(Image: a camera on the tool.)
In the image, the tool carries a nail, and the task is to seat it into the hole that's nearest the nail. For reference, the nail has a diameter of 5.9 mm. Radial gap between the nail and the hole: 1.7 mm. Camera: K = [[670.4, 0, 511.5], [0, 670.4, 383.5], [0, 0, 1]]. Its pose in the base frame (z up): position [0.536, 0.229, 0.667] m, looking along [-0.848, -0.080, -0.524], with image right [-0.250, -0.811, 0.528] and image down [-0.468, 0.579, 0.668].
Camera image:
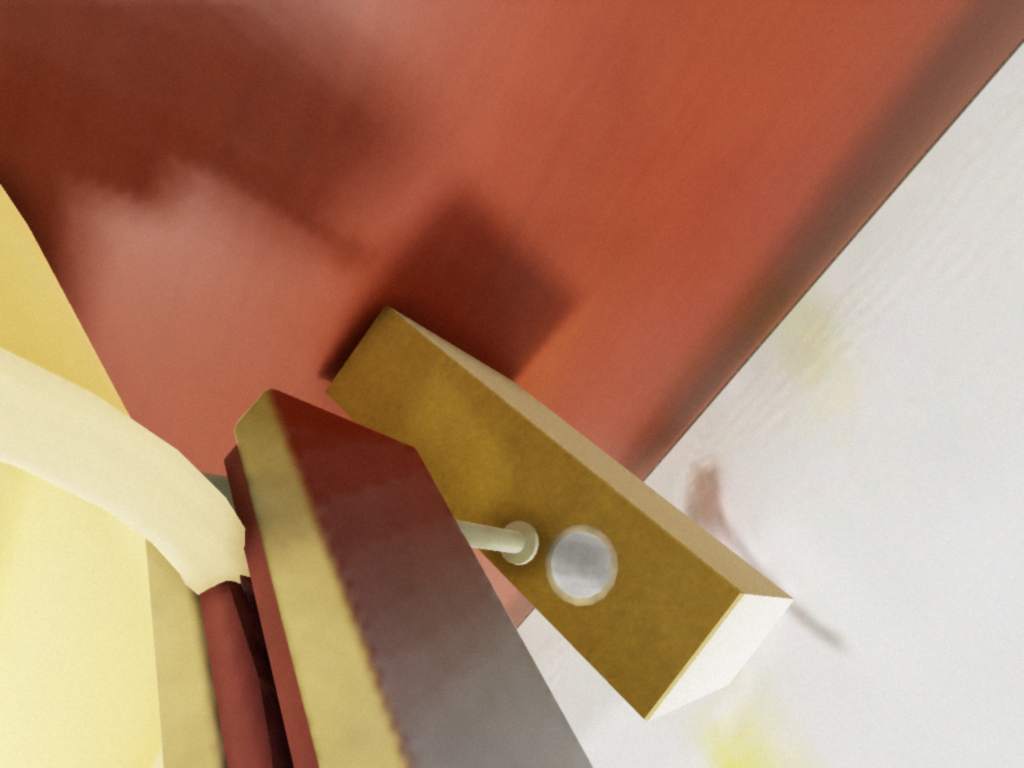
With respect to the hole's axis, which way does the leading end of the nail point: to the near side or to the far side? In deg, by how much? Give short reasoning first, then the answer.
If it were straight, the nail would be seen about 28° from end-on
It's seen about 31° from end-on
Its back end leans 31 - 28 = 3° to the far side, so its leading end points to the near side
Answer: 3° to the near side
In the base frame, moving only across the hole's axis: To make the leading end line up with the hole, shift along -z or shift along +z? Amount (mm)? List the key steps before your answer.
Move toward the bottom of the picture ≈ 1.6 mm, along [-0.21, 0.70, 0.68]
Move to the far side ≈ -6.9 mm, along [-0.20, 0.65, -0.73]
z: 1.6 × 0.68 + -6.9 × -0.73 = 6.1 mm
Answer: 6.1 mm +z
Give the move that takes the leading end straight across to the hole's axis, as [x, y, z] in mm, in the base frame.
[1.0, -3.3, 6.1]
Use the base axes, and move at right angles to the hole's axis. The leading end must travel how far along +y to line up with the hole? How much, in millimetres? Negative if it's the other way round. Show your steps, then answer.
Move toward the bottom of the picture ≈ 1.6 mm, along [-0.21, 0.70, 0.68]
Move to the far side ≈ -6.9 mm, along [-0.20, 0.65, -0.73]
y: 1.6 × 0.7 + -6.9 × 0.65 = -3.4 mm
Answer: -3.4
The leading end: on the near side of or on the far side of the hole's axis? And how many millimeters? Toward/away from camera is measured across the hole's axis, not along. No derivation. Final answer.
6.9 mm to the far side
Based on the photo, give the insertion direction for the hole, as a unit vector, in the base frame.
[-0.96, -0.29, 0.00]
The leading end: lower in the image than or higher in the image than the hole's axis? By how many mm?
1.6 mm higher
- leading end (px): (520, 542)
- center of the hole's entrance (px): (580, 564)
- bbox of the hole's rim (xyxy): [551, 531, 611, 598]
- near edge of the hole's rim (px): (611, 569)
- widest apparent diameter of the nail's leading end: 44 px
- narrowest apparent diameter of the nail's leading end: 36 px
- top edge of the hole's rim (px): (584, 531)
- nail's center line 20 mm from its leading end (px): (432, 528)
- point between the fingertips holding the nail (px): (290, 490)
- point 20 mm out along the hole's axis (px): (514, 554)
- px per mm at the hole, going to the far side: 6.5
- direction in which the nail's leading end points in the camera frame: [0.52, 0.28, 0.81]
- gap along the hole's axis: 6.2 mm
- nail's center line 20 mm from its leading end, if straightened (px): (440, 528)
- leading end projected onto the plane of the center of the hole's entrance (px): (539, 546)
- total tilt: 3°
